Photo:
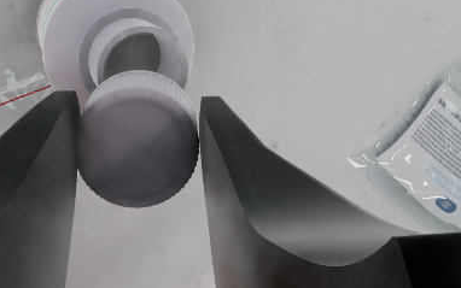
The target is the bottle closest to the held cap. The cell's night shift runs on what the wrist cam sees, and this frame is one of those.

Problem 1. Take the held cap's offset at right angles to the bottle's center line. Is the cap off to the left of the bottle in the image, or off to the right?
It's off to the left.
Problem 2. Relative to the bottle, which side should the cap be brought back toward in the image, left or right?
Right
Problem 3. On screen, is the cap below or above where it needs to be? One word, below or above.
below
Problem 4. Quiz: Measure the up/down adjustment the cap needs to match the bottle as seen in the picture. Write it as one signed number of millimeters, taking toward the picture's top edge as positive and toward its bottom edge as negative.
+12.9 mm
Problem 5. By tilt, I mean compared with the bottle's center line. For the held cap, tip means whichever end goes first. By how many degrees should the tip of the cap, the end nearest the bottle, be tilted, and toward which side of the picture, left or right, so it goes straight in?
12° to the left
